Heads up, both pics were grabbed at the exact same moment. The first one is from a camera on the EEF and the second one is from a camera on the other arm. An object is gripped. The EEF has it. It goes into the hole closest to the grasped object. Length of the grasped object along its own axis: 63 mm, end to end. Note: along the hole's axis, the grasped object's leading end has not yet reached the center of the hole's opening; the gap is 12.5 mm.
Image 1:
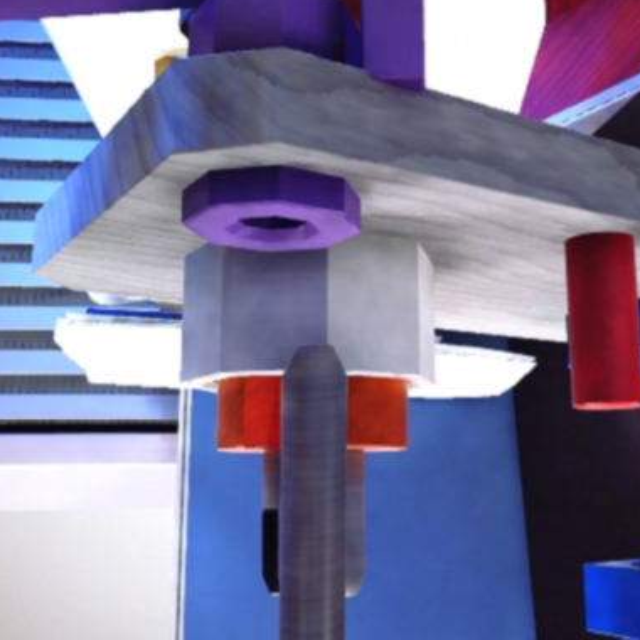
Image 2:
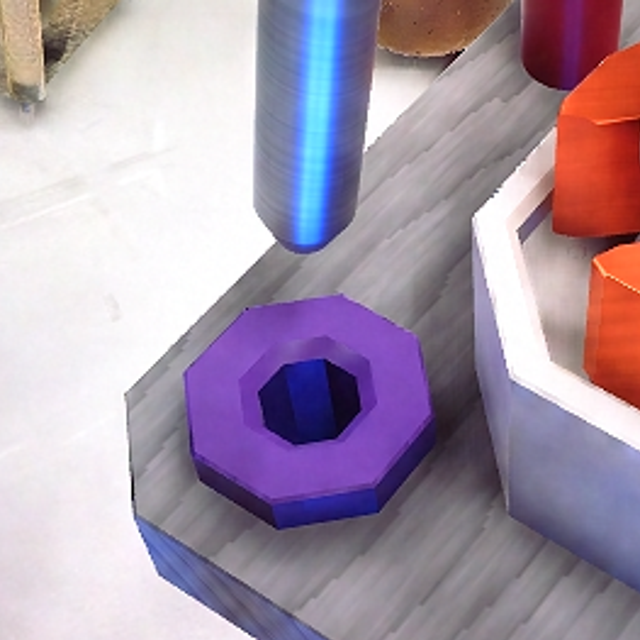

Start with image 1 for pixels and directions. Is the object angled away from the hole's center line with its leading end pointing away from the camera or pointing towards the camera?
Towards
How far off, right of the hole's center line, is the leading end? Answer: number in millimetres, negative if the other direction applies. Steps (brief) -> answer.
Leading end at (315, 343), hole at (272, 230)
Gap along the axis ≈ 12.5 mm
Pushed straight in, it lands at (316, 231)
Its miss has a component of 43.8 px right
Scale that way ≈ 9.18 px/mm
Offset = 43.8 / 9.18 = 4.8 mm
So: 4.8
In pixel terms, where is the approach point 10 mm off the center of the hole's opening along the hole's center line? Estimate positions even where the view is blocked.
(270, 320)
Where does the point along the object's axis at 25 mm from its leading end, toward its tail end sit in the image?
(312, 579)
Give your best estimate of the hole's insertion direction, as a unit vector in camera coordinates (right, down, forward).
[-0.01, -0.98, 0.20]
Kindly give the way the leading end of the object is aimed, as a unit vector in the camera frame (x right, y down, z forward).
[0.01, -1.00, 0.03]
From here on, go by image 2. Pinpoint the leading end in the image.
(302, 233)
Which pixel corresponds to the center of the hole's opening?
(307, 392)
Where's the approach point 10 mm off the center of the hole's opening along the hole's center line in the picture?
(291, 309)
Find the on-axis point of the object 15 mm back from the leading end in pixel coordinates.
(314, 75)
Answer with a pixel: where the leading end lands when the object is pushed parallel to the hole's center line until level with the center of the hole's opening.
(321, 341)
